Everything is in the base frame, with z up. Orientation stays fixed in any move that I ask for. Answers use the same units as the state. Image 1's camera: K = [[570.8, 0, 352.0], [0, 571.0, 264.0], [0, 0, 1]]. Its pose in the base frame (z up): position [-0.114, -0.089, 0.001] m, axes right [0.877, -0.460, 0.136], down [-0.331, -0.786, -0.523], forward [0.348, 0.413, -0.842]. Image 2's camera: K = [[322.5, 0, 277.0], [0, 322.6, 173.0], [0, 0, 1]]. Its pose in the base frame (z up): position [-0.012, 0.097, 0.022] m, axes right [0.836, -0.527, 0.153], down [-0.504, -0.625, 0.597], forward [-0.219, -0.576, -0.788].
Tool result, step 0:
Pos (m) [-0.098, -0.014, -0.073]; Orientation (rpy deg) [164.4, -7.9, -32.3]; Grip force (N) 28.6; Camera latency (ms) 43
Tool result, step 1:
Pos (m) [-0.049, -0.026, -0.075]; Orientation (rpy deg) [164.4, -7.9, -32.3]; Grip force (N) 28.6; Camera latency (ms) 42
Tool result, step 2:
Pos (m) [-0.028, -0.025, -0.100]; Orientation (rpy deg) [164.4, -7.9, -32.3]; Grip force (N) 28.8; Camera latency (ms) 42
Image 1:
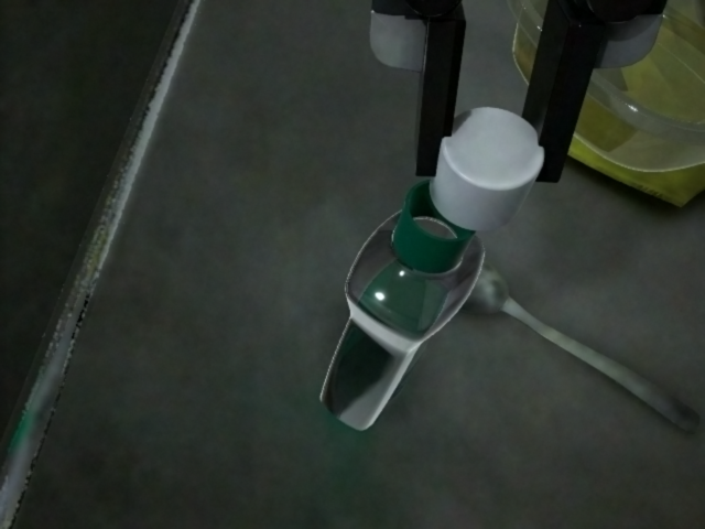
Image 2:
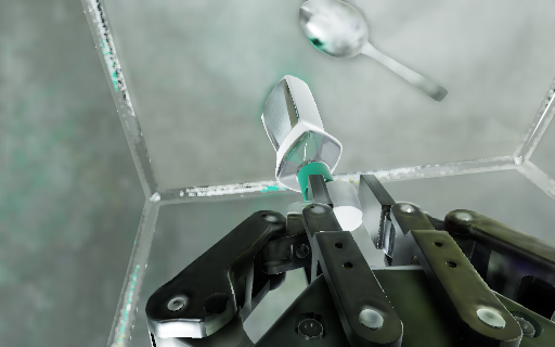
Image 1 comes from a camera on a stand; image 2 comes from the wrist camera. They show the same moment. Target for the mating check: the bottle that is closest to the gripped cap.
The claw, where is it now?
[-0.028, -0.025, -0.100]
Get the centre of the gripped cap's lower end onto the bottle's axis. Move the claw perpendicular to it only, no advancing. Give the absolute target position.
[-0.035, -0.023, -0.100]
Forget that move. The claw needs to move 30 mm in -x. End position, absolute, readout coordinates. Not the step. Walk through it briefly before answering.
Now at [-0.028, -0.025, -0.100]
Move by [-0.030, 0.000, 0.000]
x: -0.028 - 0.030 = -0.058
y: -0.025 + 0.000 = -0.025
z: -0.100 + 0.000 = -0.100
=> [-0.058, -0.025, -0.100]
